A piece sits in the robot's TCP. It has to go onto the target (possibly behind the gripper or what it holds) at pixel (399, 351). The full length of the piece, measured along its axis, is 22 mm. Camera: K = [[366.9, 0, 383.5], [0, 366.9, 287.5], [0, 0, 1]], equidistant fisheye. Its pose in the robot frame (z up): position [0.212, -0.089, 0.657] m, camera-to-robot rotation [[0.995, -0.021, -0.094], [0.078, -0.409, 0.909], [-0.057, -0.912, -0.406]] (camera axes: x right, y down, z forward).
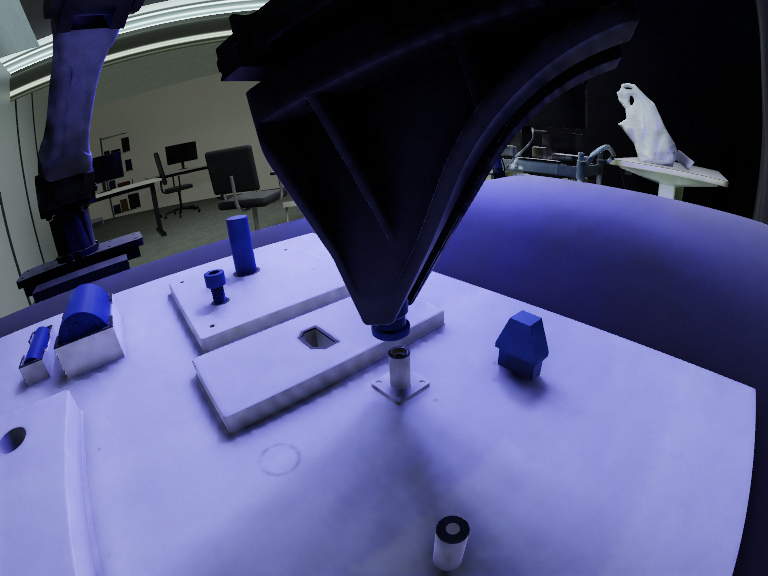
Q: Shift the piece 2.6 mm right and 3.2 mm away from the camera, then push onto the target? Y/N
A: No. That move goes the wrong way. Shift the piece 2.6 mm right and 3.2 mm toward the camera. Then slide it straight on.
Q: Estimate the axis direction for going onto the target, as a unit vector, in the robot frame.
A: [0.00, 0.00, -1.00]
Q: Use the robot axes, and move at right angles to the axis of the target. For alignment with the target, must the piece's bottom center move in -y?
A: Yes
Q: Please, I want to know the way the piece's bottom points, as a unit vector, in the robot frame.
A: [0.01, 0.01, -1.00]
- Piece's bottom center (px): (391, 331)
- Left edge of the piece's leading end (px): (371, 332)
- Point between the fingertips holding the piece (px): (391, 313)
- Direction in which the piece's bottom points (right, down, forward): [0.07, 0.91, 0.42]
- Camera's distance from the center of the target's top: 14.0 cm
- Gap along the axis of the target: 7.2 mm
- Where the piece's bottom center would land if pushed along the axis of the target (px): (391, 347)
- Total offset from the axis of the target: 4.1 mm
